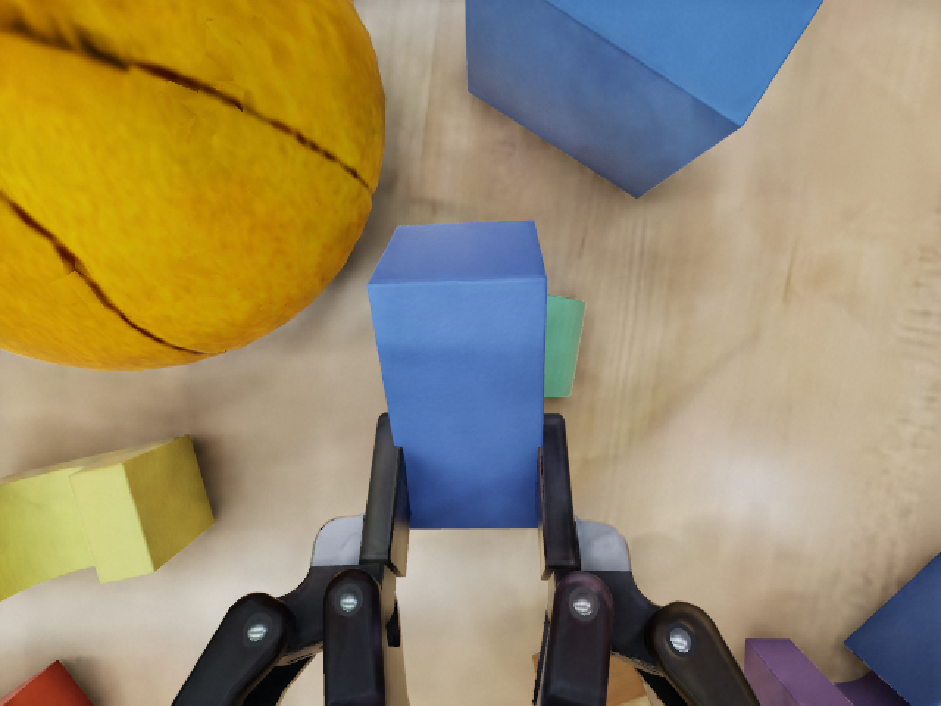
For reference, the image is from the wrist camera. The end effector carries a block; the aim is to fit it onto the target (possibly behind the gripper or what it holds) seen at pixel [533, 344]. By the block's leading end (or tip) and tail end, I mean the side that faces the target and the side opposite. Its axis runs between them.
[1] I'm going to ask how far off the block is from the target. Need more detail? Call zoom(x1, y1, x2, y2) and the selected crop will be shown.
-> zoom(310, 170, 660, 520)
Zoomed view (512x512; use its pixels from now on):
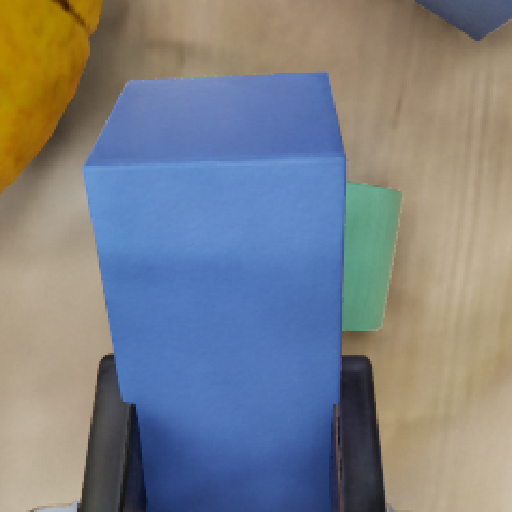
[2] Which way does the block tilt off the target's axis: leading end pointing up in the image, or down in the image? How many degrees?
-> up, 27 degrees
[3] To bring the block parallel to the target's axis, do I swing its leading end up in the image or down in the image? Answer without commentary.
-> down
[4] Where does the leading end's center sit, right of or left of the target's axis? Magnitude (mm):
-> left, 21.0 mm
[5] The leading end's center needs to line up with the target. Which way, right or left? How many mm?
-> right, 21.0 mm
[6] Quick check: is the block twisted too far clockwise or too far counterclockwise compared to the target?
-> counterclockwise
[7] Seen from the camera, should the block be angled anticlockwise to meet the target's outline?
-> No
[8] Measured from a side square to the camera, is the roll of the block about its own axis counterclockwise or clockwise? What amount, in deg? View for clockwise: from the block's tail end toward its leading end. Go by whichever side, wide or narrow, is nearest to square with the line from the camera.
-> counterclockwise, 6 degrees
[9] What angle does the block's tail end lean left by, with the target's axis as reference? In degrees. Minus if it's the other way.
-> +1
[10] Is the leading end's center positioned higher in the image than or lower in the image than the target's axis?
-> higher
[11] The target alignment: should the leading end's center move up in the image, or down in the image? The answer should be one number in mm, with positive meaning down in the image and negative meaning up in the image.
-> +1.9
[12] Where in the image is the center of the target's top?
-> (326, 254)
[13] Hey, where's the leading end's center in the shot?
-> (237, 252)
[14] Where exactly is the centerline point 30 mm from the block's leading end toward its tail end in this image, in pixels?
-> (231, 342)
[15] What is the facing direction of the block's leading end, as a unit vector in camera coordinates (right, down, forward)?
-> [0.04, -0.53, 0.85]
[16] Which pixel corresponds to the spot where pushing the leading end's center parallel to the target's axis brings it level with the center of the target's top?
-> (238, 246)
